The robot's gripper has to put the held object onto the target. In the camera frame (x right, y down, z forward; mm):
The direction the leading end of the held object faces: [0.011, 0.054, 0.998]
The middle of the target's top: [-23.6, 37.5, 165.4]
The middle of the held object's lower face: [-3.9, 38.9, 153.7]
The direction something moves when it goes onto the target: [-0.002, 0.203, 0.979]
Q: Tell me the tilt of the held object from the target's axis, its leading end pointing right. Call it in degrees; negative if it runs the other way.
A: 0.8
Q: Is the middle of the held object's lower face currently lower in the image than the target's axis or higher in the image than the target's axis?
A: lower
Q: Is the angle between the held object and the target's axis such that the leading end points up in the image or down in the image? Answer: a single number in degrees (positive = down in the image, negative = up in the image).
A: -8.6
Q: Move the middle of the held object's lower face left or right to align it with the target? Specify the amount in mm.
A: left, 20 mm
